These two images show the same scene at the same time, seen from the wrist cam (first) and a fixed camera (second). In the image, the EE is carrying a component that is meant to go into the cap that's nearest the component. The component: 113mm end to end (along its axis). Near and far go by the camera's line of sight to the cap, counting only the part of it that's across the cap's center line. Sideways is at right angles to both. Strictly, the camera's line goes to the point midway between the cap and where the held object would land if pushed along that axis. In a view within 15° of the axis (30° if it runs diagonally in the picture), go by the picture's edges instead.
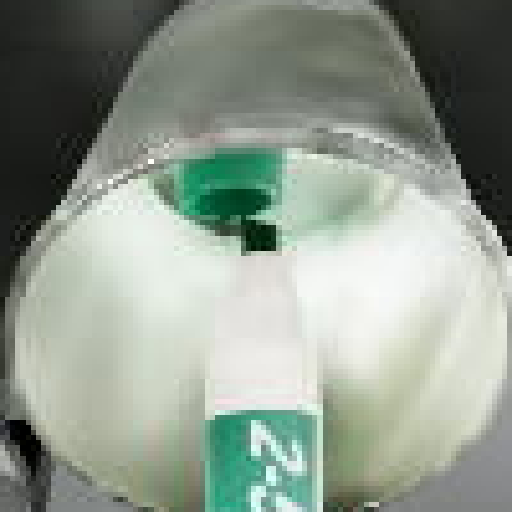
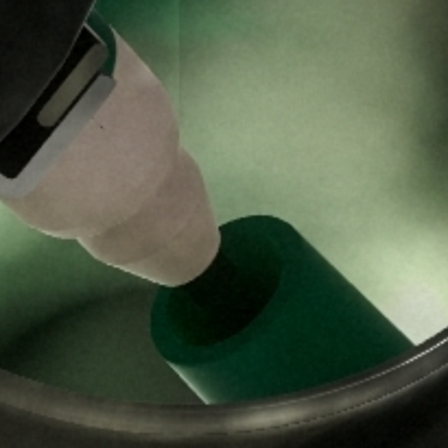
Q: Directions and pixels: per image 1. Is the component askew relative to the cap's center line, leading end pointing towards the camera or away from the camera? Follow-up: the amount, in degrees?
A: 2 deg away
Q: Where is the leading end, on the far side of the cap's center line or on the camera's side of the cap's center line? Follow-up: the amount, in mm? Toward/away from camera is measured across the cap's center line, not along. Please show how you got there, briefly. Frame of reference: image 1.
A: Image 1: leading end at x=256, y=217, cap at x=231, y=202
Image 2: leading end at x=226, y=290, cap at x=224, y=288
Let g be the gap along the axis, d the offset away from image 1's camera, and s the offset to the right in image 1
s ≈ 3.8 mm
In image 1 it looks 2.3 mm out along the axis: 0.93 g + 0.36 d = 2.3
In image 2 it looks 0.0 mm across the axis (right is positive): -0.69 d - 0.72 s = 0.0
Solving: g = 4.0 mm, d = -4.0 mm
So: 4.0 mm to the camera's side
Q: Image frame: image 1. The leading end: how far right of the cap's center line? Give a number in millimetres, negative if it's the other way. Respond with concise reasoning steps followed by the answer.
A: Leading end at x=256, y=217, cap at x=231, y=202
Gap along the axis ≈ 4.0 mm
Pushed straight in, it lands at x=256, y=191
Its miss has a component of 25.2 px right
Scale that way ≈ 6.69 px/mm
Offset = 25.2 / 6.69 = 3.8 mm
So: 3.8
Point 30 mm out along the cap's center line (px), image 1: x=229, y=398
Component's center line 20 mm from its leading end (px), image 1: x=256, y=350
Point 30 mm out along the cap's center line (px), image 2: x=29, y=89
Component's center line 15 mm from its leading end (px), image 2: x=133, y=191
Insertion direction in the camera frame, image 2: [0.55, 0.54, 0.64]
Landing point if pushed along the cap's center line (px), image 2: x=251, y=315
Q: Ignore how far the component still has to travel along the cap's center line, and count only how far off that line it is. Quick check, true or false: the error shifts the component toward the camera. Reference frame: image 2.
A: True
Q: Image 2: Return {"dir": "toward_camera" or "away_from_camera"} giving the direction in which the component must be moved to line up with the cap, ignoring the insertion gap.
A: {"dir": "away_from_camera"}
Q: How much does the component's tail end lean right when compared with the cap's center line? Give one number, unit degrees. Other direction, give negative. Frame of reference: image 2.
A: 1
